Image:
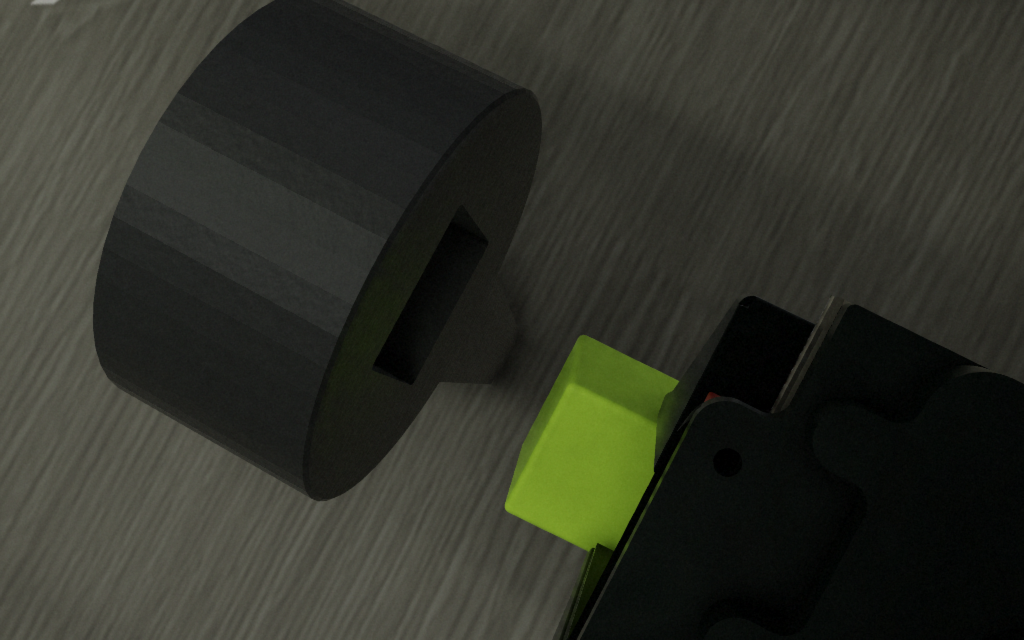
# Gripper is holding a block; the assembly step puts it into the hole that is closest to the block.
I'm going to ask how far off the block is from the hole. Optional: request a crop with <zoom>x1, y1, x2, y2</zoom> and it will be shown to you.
<zoom>130, 50, 720, 640</zoom>
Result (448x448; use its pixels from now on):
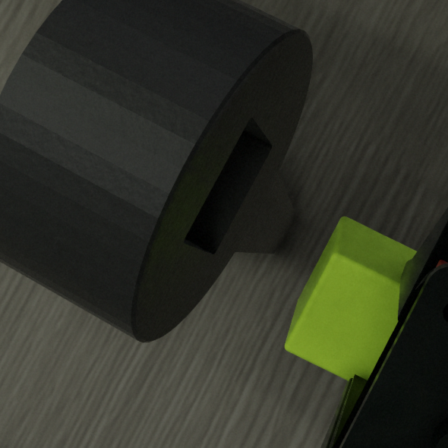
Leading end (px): [313, 278]
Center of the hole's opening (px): [231, 190]
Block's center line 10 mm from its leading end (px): [355, 299]
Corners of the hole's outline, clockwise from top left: [251, 115], [273, 146], [214, 254], [182, 242]
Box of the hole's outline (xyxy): [182, 115, 273, 254]
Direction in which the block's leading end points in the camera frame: [-0.90, -0.44, -0.02]
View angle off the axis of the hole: 76°
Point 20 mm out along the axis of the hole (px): [311, 232]
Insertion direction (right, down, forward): [-0.87, -0.46, 0.17]
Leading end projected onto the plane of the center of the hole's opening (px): [214, 225]
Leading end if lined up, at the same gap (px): [331, 243]

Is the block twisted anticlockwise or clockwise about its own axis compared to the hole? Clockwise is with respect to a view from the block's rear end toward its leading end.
Anticlockwise

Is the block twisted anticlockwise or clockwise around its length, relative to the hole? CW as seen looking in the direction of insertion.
Anticlockwise

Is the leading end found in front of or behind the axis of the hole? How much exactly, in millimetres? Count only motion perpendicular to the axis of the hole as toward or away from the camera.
1.2 mm behind

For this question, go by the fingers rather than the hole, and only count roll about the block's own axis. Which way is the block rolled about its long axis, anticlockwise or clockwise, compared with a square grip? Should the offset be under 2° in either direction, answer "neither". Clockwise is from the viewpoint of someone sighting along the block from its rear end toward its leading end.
Anticlockwise

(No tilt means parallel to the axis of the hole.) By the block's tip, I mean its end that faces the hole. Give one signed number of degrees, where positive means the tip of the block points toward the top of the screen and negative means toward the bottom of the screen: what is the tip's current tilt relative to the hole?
-2

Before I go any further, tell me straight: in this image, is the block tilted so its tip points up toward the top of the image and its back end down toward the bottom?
No

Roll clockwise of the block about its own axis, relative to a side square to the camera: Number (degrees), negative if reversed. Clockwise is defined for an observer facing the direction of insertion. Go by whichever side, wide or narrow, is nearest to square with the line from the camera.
-22

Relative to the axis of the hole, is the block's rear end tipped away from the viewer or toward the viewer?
Away

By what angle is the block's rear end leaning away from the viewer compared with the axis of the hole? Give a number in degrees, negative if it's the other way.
11
